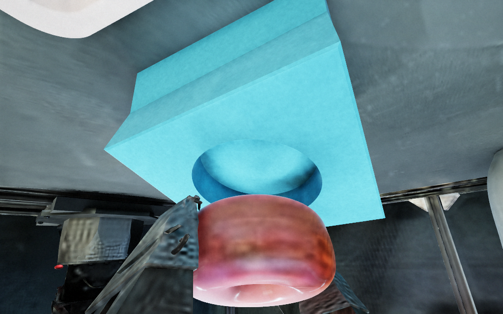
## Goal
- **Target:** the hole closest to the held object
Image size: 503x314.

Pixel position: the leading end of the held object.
(254, 224)

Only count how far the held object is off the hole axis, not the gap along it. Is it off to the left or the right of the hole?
right

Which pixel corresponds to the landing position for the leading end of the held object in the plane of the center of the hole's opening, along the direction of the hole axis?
(257, 186)

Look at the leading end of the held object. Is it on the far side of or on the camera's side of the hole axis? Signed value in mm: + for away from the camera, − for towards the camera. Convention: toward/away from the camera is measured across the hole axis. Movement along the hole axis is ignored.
0.0

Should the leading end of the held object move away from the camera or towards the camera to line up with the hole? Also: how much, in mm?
0.0 mm

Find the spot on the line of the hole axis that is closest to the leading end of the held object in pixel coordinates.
(252, 224)

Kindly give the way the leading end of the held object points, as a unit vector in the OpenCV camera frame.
[-0.02, -0.74, 0.68]

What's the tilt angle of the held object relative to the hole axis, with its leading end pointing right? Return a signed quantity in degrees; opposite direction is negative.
-6.4

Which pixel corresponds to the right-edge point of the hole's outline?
(320, 192)

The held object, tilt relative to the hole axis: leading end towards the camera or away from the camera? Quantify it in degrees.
0.0 degrees

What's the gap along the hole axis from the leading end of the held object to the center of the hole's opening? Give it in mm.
20.0 mm
